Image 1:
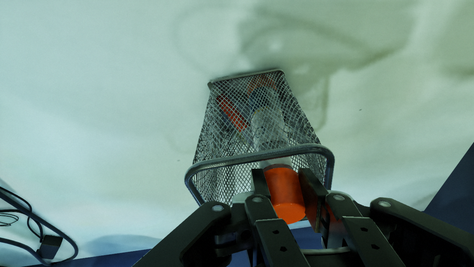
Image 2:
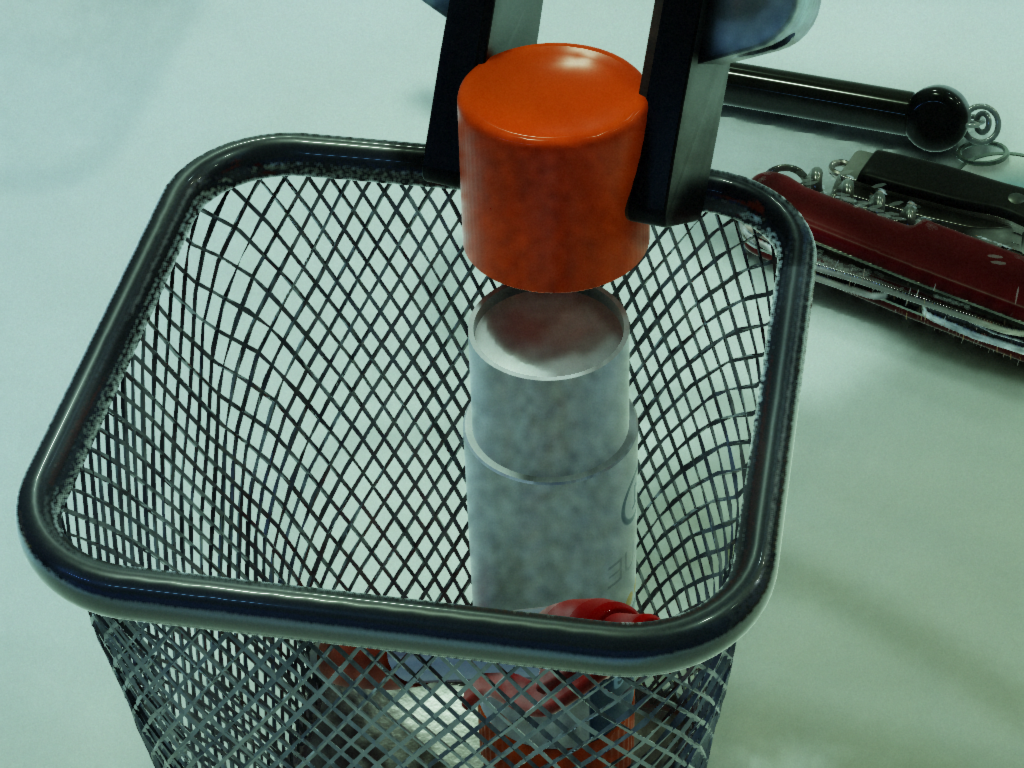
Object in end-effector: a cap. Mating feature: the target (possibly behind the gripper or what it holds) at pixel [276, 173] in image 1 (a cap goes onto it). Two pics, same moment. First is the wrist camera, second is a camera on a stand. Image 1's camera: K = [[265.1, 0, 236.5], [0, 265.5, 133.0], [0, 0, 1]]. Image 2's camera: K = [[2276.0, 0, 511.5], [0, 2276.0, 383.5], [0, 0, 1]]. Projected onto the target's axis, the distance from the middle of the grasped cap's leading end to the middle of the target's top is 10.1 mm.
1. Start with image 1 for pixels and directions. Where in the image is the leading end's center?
[278, 179]
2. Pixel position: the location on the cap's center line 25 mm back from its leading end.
[284, 215]
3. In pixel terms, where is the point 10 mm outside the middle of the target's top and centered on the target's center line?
[279, 185]
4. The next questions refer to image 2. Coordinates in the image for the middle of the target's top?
[548, 326]
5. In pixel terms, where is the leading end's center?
[556, 238]
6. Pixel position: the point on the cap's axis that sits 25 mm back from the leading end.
[553, 90]
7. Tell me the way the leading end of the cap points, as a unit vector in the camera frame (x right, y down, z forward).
[0.03, 0.77, 0.63]
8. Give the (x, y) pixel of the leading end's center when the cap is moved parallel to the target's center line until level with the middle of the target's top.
[556, 292]
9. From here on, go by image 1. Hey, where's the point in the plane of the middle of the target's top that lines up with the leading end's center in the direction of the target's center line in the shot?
[275, 167]
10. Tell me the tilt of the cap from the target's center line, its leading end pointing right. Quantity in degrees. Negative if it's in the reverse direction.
1
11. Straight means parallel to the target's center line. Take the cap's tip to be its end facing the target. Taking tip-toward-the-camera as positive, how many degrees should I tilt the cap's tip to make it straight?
3 degrees
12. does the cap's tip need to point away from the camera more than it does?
no
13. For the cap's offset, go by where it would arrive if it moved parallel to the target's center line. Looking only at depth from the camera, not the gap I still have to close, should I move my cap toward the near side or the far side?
Toward the far side.
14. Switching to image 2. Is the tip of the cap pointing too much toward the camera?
Yes
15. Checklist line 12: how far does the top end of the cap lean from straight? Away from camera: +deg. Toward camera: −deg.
3°
